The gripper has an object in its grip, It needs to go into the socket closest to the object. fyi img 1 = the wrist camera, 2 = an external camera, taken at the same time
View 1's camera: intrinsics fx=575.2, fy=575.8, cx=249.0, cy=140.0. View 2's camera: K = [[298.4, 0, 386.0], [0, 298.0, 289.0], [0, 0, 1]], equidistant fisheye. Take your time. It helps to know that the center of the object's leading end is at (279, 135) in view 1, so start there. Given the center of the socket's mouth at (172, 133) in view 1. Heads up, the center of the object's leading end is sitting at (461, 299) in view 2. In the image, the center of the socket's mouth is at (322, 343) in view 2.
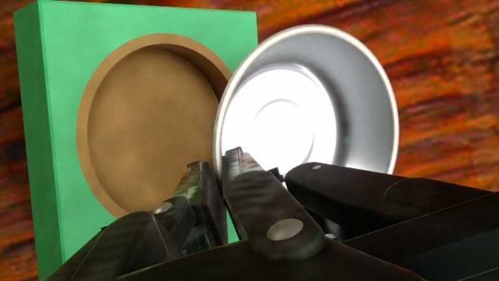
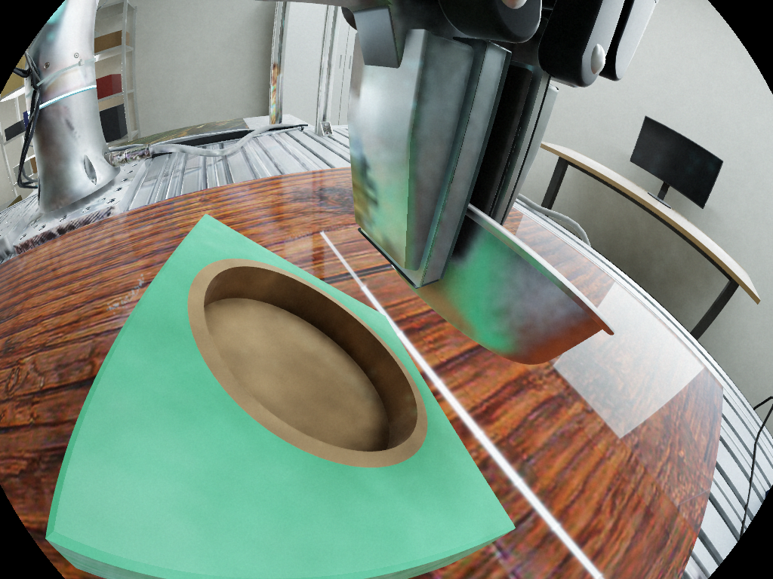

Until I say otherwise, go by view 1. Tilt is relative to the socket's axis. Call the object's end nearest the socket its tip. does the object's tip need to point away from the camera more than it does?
no

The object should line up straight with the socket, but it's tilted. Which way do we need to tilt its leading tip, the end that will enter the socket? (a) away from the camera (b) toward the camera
b

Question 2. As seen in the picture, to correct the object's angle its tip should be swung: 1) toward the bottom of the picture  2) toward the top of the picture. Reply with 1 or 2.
1

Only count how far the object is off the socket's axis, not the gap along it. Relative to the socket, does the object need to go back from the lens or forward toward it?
Forward toward the lens, 25.5 mm.

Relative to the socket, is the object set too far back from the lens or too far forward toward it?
Too far back from the lens, 25.5 mm.
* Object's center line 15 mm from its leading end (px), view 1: (304, 139)
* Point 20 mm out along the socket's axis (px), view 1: (202, 133)
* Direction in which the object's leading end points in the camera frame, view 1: [-0.52, -0.10, 0.85]
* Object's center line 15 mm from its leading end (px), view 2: (492, 258)
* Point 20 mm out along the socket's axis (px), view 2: (366, 287)
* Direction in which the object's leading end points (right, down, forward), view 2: [-0.53, 0.77, 0.34]
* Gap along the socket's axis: 32.1 mm
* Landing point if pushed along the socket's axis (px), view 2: (391, 377)
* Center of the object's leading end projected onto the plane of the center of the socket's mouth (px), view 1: (226, 135)

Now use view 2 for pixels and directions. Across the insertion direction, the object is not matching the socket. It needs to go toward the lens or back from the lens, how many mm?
Toward the lens, 13.5 mm.

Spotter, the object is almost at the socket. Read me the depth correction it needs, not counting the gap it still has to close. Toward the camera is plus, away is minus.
+13.5 mm
